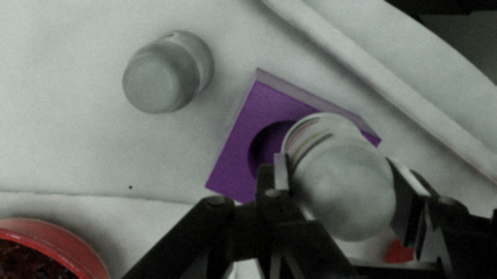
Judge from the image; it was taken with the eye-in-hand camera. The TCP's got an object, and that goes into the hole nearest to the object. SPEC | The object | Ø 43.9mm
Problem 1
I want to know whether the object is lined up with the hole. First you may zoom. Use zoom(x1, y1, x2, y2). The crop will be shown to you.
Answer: zoom(180, 9, 450, 279)
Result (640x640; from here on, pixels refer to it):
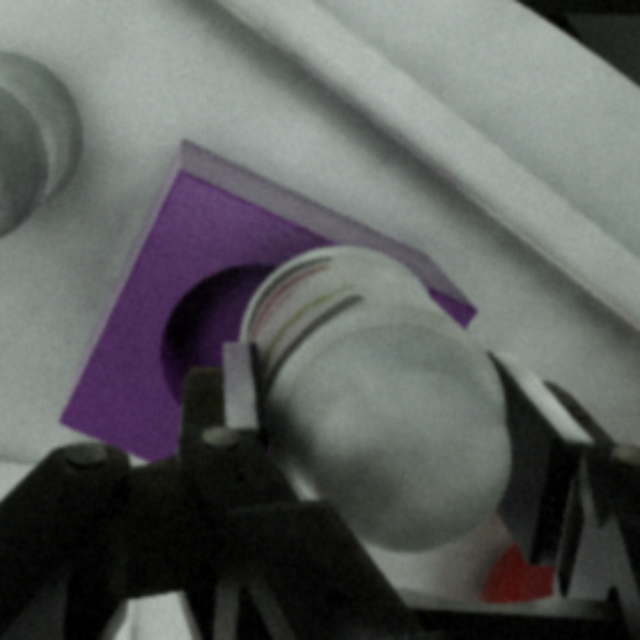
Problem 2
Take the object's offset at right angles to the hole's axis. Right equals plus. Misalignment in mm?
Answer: 19.0 mm
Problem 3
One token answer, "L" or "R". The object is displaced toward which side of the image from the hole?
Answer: R
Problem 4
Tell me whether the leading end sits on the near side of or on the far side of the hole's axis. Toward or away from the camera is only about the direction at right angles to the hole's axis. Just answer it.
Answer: Near side
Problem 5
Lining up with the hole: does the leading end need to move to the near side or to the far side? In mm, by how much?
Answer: Far side, 2.5 mm
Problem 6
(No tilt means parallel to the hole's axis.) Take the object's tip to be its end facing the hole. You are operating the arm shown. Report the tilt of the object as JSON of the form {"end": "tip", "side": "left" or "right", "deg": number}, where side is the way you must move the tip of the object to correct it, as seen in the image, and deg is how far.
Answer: {"end": "tip", "side": "right", "deg": 2}
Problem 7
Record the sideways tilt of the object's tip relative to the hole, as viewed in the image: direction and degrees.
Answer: Left, 2°
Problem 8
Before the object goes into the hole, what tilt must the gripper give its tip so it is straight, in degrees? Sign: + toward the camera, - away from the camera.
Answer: +6°
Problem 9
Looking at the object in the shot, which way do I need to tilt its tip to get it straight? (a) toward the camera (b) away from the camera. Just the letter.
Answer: a
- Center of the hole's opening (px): [255, 355]
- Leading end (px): [338, 342]
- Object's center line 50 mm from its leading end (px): [385, 421]
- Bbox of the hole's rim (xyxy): [161, 264, 350, 439]
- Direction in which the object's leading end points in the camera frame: [0.04, -0.22, 0.97]
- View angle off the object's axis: 18 deg
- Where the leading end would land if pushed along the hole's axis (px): [330, 324]
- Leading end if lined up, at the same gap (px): [258, 375]
